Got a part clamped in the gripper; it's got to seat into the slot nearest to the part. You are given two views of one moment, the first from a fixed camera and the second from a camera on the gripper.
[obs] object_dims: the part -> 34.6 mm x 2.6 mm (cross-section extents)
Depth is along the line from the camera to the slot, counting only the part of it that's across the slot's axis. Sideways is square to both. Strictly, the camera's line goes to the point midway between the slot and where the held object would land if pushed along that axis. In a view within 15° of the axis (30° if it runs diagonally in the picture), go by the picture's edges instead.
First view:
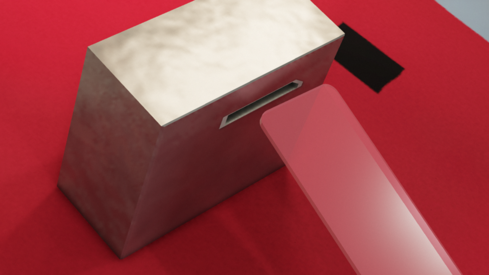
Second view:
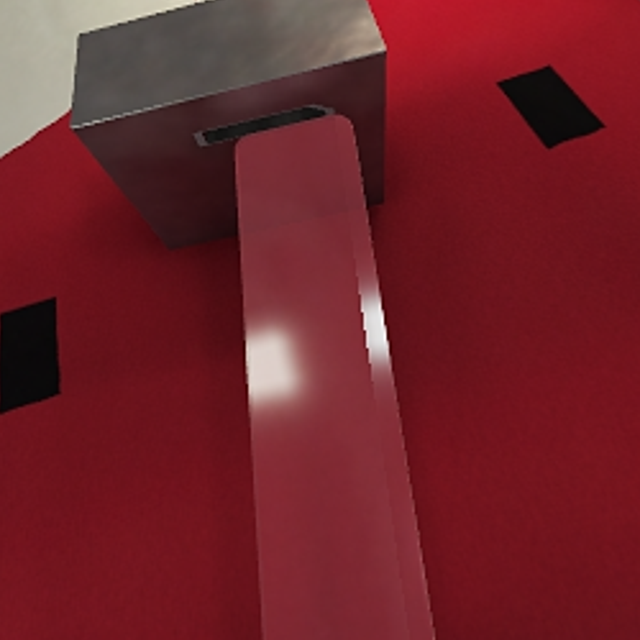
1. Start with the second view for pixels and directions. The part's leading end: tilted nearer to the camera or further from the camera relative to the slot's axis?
nearer
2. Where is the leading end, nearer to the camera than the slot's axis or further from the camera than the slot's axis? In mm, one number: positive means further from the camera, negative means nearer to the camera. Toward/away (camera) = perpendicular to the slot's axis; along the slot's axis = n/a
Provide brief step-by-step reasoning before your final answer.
The second view: leading end at (291,126), slot at (264,124)
The first view: leading end at (294,98), slot at (263,101)
Let g be the gap along the axis, d the offset away from the second view's camera, and s the offset to the right in the second view
s ≈ 7.6 mm
In the second view it looks 2.2 mm out along the axis: 0.75 g + 0.66 d - 0.02 s = 2.2
In the first view it looks 8.7 mm across the axis (right is positive): -0.67 d + 0.74 s = 8.7
Solving: g = 7.2 mm, d = -4.6 mm
=> -4.6
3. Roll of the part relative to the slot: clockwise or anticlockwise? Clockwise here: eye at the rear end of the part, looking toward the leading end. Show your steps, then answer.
Across its leading end, its midline runs from (239,139) to (345,113)
Matched to the slot, that would run from (237,135) to (346,118)
So it's rolled about 9° anticlockwise
=> anticlockwise
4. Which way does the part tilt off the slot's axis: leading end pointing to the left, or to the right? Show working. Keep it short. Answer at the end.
Leading end at (291,126)
50 mm back along its center line: (309,299)
If it were straight, that would be at (326,286)
The difference has a component of 18.5 px to the left
At about 4.12 px/mm, that's 18.5 / 4.12 = 4.5 mm
Its rear end leans asin(4.5 / 50) = 5° that way, so its leading end points to the right
=> right
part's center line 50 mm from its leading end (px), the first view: (369,210)
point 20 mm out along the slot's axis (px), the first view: (299,137)
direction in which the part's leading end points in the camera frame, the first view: [-0.52, -0.81, 0.28]
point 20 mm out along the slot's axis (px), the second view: (273,176)
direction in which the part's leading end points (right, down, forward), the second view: [-0.07, -0.93, 0.37]
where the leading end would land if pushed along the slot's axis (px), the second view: (287,108)
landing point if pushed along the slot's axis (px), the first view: (281,85)
